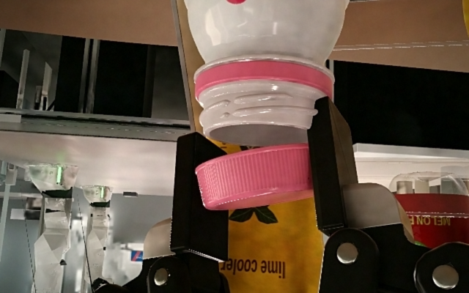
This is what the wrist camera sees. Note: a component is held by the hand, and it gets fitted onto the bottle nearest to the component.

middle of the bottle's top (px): (261, 136)
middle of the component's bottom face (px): (262, 160)
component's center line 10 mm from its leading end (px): (268, 193)
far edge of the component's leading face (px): (262, 171)
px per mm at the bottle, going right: 3.4
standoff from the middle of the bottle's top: 6.5 mm
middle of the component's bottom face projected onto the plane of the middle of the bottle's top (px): (263, 139)
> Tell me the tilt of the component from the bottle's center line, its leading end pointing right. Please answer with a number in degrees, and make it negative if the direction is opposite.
-10.5
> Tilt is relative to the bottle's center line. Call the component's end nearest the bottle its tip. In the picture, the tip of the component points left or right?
left
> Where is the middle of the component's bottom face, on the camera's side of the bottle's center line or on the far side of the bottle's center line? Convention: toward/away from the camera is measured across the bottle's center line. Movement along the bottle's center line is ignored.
far side
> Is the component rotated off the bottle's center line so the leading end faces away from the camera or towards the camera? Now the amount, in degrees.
away, 1.5 deg
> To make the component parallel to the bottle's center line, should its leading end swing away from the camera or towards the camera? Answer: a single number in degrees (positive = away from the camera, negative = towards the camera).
-1.5
